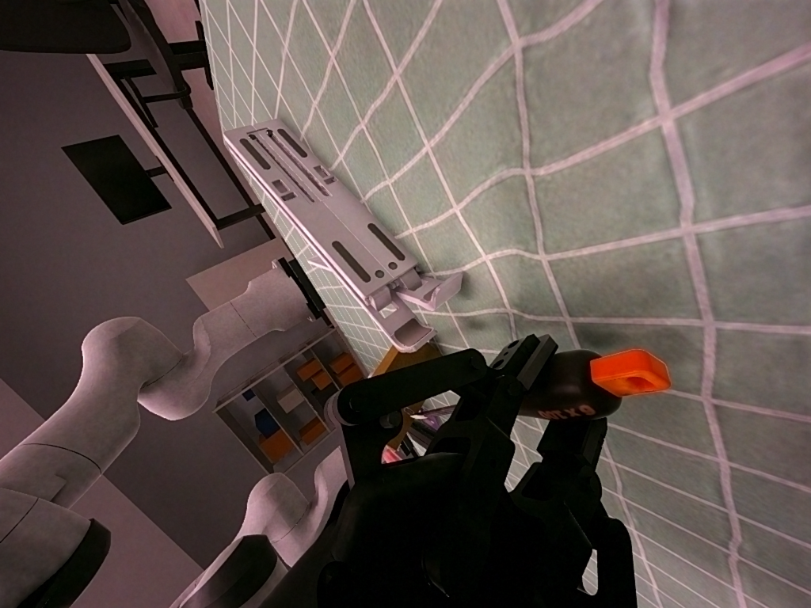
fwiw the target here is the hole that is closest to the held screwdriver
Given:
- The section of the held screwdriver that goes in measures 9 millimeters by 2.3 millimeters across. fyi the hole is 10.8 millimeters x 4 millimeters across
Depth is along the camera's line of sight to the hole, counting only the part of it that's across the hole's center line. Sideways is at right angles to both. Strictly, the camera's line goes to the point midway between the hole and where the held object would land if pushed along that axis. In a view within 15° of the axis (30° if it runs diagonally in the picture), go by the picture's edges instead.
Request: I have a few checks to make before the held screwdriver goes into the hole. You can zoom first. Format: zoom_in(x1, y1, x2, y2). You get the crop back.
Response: zoom_in(390, 380, 490, 480)
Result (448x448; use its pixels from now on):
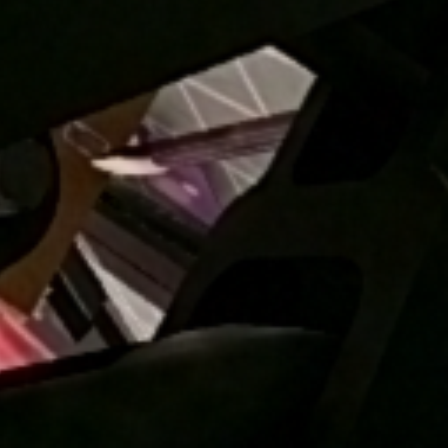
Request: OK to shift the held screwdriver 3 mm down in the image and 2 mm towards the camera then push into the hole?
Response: Not yet. That move goes the wrong way. Swing the held screwdriver's back end 17 deg down in the image and 15 deg away from the camera, pivoting on its leading end. Roll it 10 deg clockwise, as seen from its back end. Move the held screwdriver 3 mm up in the image and 2 mm towards the camera. Then guide it straight in.
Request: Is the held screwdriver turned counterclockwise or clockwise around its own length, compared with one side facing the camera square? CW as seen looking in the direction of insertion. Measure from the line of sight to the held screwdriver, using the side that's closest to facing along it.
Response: Clockwise
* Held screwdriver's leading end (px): (104, 166)
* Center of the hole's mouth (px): (86, 140)
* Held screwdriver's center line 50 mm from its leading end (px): (228, 141)
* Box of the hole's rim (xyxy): [64, 119, 107, 161]
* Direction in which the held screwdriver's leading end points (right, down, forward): [-0.42, 0.42, 0.80]
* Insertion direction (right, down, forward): [-0.49, 0.04, 0.87]
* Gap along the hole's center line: 8 mm
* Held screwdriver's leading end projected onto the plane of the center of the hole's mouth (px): (86, 155)
